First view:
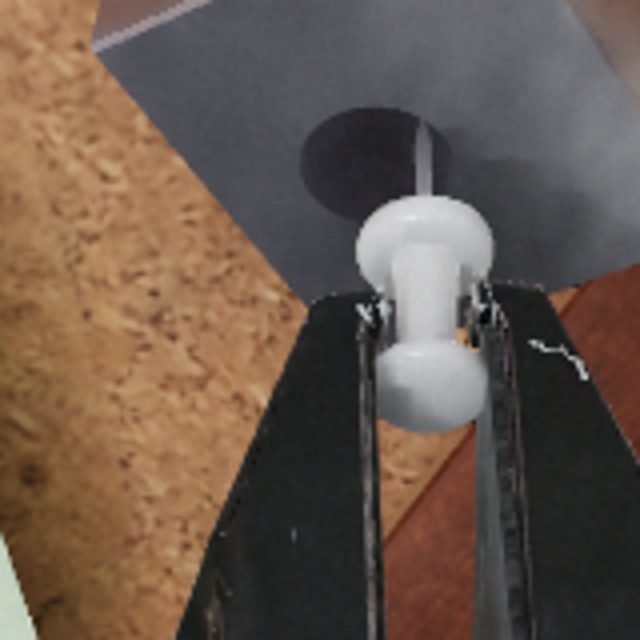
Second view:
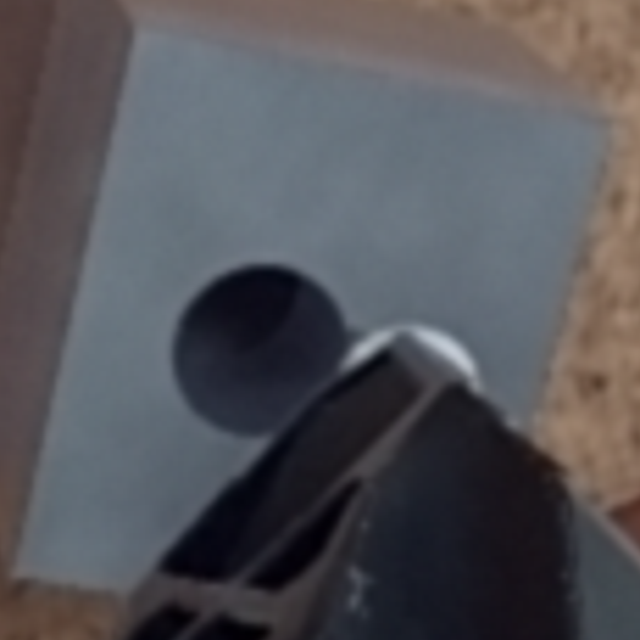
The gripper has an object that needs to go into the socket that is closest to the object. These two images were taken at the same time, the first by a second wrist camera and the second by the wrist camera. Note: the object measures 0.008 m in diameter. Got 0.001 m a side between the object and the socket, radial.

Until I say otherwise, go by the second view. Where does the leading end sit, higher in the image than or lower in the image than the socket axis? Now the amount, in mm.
Higher, 1.1 mm

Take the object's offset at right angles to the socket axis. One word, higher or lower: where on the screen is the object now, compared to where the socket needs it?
higher
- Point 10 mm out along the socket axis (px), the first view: (368, 277)
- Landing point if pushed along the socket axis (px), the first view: (422, 117)
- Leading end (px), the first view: (422, 117)
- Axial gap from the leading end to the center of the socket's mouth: 0.0 mm

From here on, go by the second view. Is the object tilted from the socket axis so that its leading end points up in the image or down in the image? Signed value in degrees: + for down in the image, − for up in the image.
-2

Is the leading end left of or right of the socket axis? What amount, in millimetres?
Right, 5.0 mm

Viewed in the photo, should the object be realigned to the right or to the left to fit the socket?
Left
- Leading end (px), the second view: (349, 326)
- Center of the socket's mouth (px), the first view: (377, 167)
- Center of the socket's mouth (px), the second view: (260, 351)
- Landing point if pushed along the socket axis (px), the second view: (349, 325)

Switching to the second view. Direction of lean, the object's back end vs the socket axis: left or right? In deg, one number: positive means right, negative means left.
+2
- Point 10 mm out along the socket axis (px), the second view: (293, 408)
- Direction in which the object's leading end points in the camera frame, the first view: [0.00, -0.68, 0.73]
